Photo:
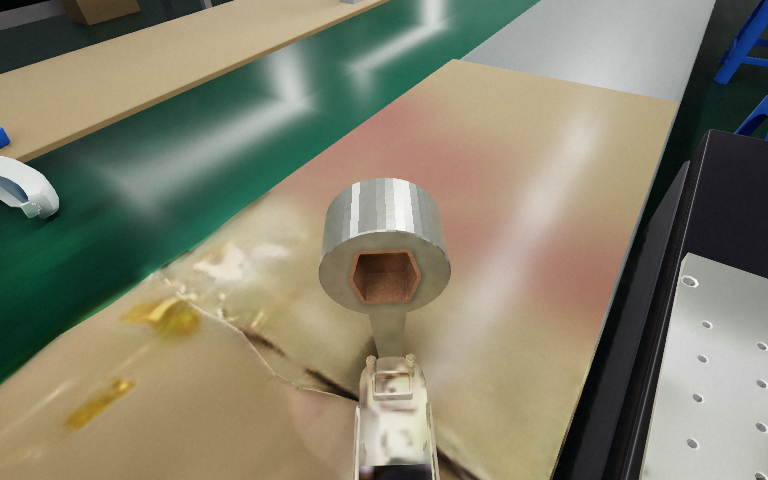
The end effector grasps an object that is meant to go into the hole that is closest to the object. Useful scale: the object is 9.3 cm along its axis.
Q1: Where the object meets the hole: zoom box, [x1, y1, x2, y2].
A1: [210, 150, 540, 480]
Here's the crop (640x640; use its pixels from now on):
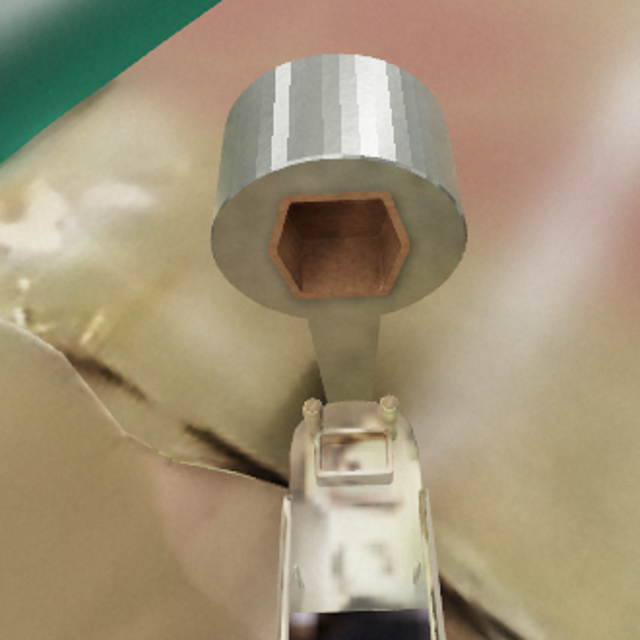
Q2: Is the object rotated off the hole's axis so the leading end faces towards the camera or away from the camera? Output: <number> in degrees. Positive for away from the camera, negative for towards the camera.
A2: -1.7
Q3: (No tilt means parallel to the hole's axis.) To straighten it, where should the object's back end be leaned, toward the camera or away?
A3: It should be leaned toward the camera.
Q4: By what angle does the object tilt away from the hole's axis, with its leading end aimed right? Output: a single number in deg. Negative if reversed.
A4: +0.1
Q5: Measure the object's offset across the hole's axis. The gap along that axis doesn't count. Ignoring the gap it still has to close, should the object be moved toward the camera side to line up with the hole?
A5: Yes
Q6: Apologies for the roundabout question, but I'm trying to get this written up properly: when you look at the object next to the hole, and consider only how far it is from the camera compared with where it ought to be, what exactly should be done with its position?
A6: Move it closer to the camera
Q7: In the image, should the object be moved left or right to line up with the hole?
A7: Left
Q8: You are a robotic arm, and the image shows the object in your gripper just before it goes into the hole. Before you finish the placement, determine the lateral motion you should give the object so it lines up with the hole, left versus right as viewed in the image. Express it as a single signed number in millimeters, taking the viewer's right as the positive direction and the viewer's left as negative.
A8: -1.7 mm
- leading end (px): (352, 401)
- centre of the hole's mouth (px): (339, 248)
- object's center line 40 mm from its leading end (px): (358, 593)
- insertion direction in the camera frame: [-0.02, -0.70, 0.71]
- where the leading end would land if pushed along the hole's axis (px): (348, 303)
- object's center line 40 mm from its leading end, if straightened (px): (359, 591)
